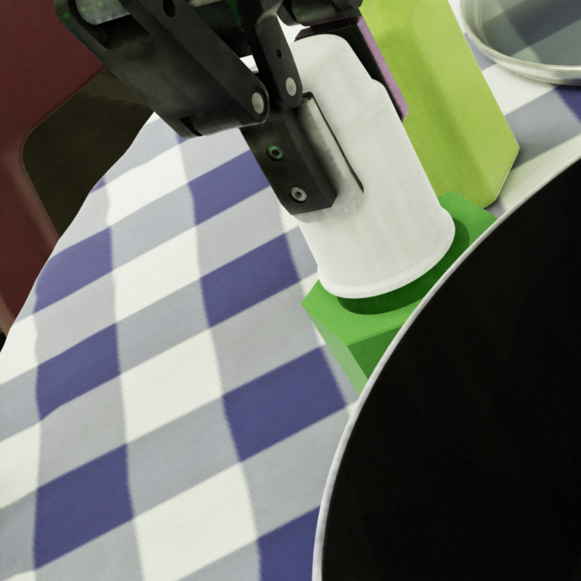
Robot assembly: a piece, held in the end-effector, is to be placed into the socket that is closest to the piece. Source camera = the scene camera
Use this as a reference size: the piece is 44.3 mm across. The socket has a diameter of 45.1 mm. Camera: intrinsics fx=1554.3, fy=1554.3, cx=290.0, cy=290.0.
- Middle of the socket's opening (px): x=401, y=264
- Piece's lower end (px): x=387, y=252
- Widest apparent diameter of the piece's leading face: 145 px
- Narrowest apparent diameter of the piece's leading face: 73 px
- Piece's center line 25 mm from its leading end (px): x=355, y=186
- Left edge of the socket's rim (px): x=338, y=300
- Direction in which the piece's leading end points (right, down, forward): [0.40, 0.77, 0.50]
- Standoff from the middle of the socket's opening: 6.1 mm
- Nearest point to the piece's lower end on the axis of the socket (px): x=393, y=249
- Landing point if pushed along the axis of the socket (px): x=395, y=267
